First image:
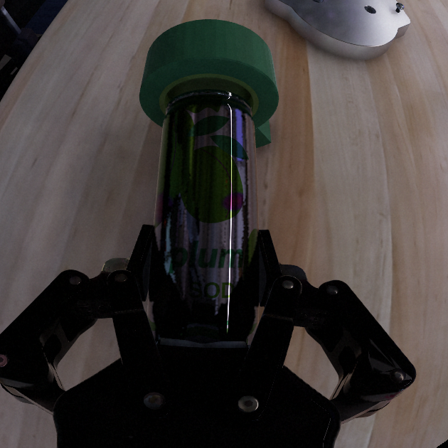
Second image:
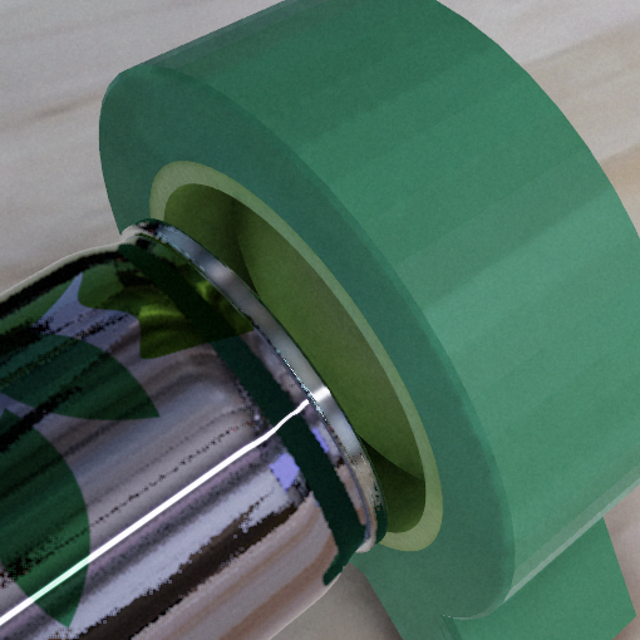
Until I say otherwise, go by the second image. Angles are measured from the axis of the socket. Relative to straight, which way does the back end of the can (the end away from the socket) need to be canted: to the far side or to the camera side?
Camera side
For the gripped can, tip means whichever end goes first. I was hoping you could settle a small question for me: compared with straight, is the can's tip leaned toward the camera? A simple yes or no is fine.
Yes
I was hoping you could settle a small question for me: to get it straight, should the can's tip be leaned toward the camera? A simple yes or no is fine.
No
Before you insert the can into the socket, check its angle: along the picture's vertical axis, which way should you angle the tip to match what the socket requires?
Down
